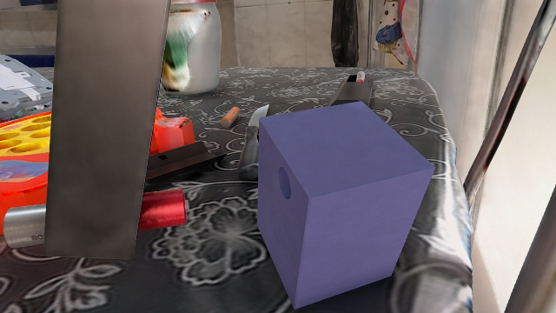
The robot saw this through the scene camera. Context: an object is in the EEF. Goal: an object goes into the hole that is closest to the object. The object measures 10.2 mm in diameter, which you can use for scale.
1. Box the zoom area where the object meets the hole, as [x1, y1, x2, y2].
[120, 70, 340, 290]
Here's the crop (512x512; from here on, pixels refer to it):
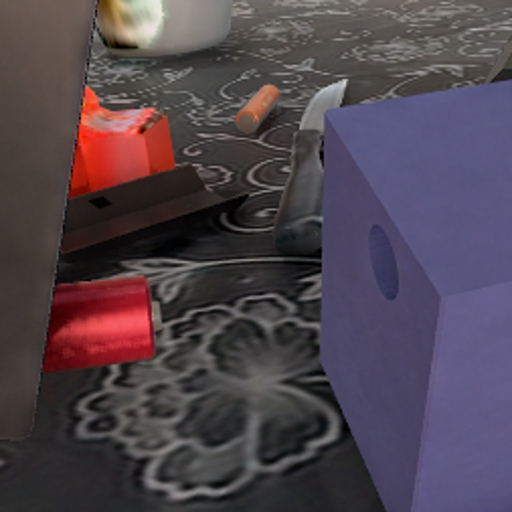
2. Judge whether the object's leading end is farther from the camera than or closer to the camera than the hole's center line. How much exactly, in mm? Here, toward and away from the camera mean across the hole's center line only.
5 mm closer
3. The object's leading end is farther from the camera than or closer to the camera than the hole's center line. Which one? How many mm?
5 mm closer
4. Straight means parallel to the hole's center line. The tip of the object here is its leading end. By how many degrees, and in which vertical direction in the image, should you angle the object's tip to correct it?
6° up
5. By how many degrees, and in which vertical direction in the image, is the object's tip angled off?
6° down
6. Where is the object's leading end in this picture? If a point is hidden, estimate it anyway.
(160, 315)
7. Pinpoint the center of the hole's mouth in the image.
(383, 262)
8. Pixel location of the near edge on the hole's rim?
(395, 259)
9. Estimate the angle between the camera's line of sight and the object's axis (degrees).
89
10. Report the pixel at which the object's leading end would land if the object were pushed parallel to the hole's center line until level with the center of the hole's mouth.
(394, 262)
